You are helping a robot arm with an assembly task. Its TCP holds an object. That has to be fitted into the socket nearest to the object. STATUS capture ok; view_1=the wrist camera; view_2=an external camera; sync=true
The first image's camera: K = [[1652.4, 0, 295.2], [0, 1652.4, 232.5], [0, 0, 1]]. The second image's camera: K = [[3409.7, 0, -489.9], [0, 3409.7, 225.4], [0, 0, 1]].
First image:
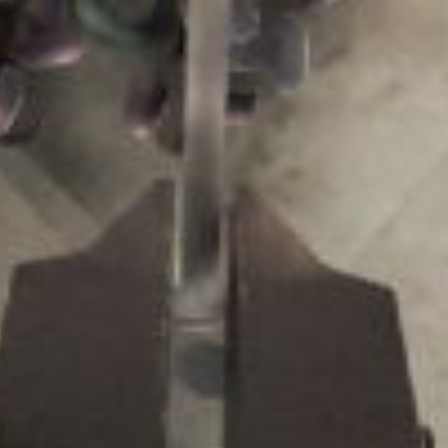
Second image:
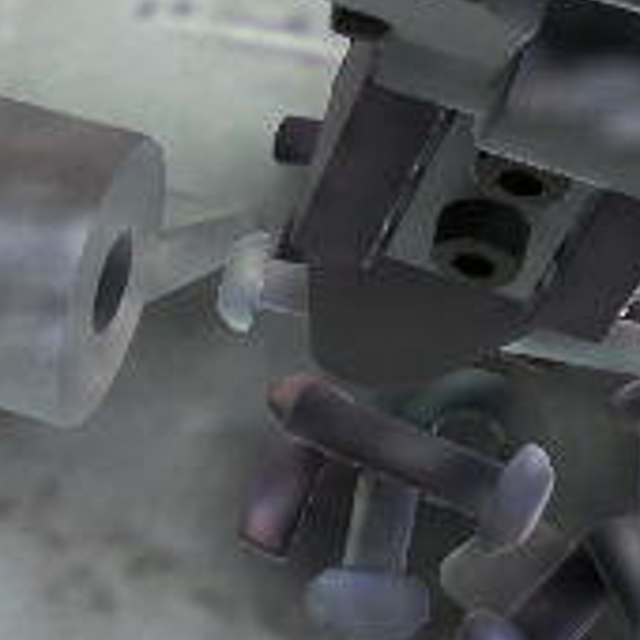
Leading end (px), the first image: (196,319)
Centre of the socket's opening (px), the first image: (211,369)
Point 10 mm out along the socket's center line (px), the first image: (227,301)
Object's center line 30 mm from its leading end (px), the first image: (204,73)
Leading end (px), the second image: (218,276)
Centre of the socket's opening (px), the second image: (112,282)
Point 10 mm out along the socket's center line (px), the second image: (243,319)
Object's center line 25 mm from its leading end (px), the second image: (570,338)
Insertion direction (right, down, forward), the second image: [-0.88, -0.26, 0.41]
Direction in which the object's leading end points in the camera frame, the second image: [-0.93, -0.17, 0.32]
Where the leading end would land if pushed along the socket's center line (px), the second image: (125,250)
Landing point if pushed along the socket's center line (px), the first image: (185,368)
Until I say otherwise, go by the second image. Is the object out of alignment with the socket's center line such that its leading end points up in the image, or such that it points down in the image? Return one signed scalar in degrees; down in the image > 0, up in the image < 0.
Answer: 6
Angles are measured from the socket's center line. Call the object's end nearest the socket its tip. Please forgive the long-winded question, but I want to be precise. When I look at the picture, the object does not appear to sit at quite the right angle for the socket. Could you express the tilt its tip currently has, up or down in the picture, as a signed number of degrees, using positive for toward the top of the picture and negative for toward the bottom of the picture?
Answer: -6°
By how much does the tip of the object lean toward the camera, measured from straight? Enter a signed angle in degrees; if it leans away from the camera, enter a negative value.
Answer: 5°
